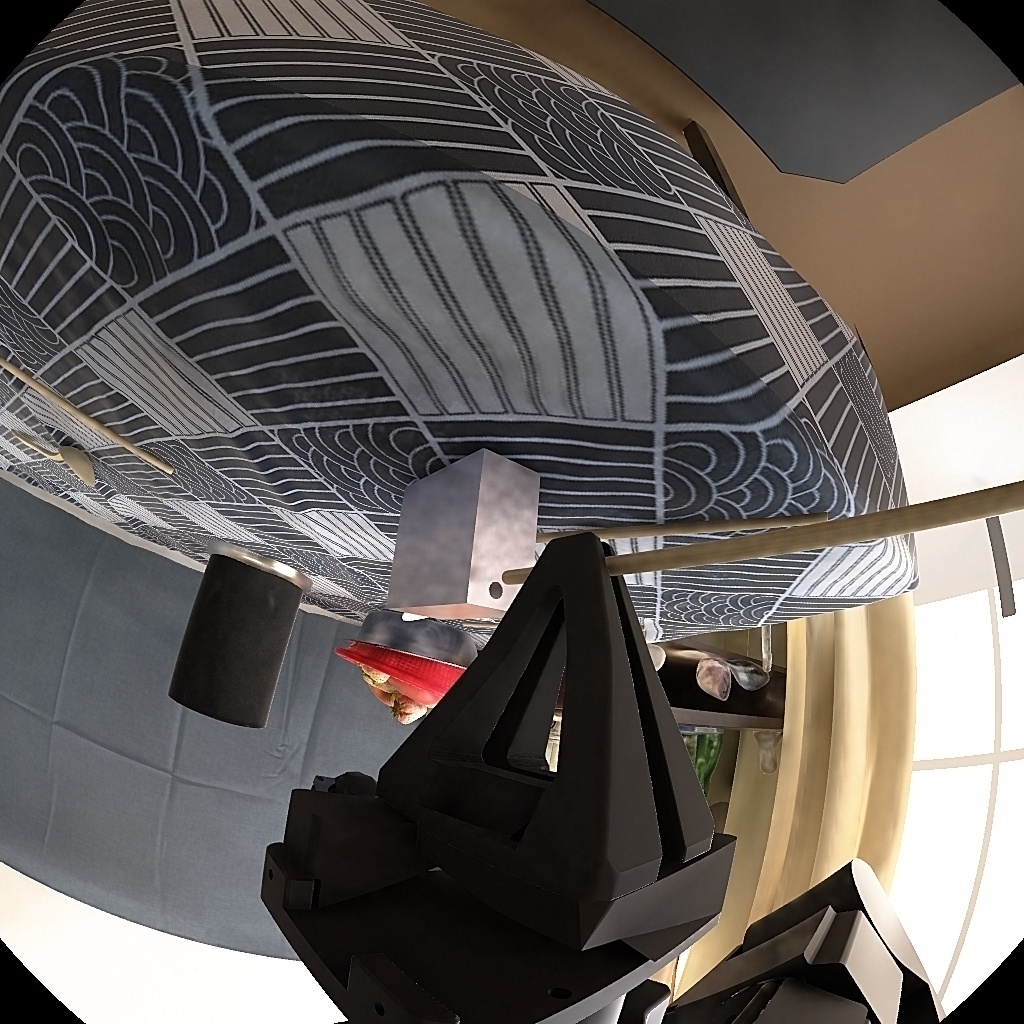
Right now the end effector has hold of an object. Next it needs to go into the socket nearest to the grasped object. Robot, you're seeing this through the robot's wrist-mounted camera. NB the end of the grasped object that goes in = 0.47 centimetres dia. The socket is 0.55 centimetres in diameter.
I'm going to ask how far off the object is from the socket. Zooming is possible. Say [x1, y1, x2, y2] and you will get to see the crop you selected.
[450, 520, 550, 620]
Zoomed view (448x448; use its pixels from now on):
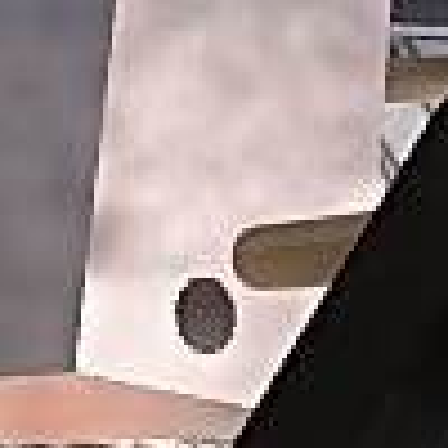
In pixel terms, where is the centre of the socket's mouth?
[206, 315]
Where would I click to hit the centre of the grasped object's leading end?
[250, 259]
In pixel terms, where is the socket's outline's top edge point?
[200, 276]
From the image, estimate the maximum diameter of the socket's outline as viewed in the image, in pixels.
79
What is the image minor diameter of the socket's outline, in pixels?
60
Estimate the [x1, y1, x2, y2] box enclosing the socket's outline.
[174, 276, 236, 354]
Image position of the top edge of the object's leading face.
[246, 226]
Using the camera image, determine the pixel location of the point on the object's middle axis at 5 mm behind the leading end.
[302, 254]
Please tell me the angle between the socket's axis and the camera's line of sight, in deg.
40
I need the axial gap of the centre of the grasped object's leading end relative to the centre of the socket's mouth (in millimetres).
7.7
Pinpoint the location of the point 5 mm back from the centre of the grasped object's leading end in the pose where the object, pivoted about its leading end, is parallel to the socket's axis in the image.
[301, 251]
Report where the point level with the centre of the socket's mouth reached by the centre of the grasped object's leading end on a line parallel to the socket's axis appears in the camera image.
[177, 269]
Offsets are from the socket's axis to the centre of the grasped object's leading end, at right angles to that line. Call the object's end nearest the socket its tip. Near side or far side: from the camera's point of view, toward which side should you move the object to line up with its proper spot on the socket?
Far side
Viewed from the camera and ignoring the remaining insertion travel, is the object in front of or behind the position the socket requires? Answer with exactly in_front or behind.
in_front
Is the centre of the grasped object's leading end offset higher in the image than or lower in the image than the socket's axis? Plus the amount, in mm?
3.4 mm higher
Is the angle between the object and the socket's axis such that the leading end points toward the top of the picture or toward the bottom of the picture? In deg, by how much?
2° up
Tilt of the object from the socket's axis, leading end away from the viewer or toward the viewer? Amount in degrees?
1° toward
